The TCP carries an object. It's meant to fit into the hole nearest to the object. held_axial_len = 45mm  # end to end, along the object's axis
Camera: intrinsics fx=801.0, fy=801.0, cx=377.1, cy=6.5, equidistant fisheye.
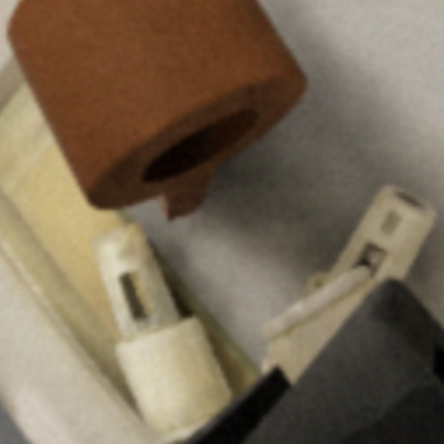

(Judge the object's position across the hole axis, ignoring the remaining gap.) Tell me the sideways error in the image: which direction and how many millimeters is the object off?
Right, 2 mm
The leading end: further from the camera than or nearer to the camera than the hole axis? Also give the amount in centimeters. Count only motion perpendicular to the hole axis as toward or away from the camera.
Unclear from this view: somewhere between 0.9 cm nearer and 0.1 cm further. I'd look again from closer, or from another side.
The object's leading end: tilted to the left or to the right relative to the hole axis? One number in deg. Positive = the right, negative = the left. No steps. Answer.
0
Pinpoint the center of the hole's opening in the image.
x=201, y=146
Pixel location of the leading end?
x=310, y=295
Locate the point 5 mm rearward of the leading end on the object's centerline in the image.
x=328, y=322
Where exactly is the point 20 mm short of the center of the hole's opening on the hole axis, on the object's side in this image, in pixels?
x=266, y=253
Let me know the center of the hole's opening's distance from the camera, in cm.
13.0 cm
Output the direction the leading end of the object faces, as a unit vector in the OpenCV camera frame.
[-0.55, -0.79, 0.26]
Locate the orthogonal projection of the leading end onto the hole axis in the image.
x=297, y=303
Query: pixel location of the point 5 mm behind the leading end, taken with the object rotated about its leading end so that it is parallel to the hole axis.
x=328, y=322
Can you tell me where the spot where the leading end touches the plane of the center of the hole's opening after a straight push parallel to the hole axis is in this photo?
x=211, y=135
